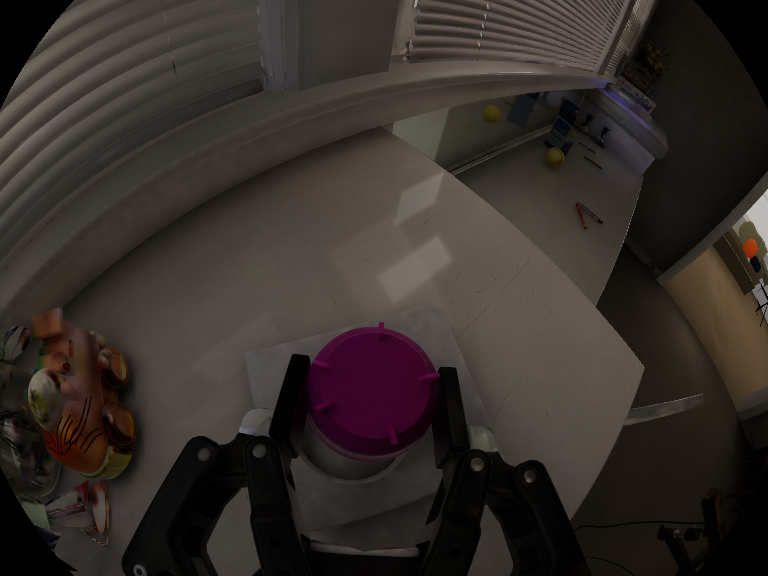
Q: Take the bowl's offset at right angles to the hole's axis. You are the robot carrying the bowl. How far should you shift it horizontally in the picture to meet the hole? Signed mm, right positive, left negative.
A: -8.1 mm

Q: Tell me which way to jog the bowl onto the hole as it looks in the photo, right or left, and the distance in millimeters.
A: Left, 8.1 millimeters

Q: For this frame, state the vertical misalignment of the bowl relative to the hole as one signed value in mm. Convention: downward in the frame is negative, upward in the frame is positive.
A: +12.6 mm

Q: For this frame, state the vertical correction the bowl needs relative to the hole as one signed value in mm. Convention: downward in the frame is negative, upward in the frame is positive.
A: -12.6 mm
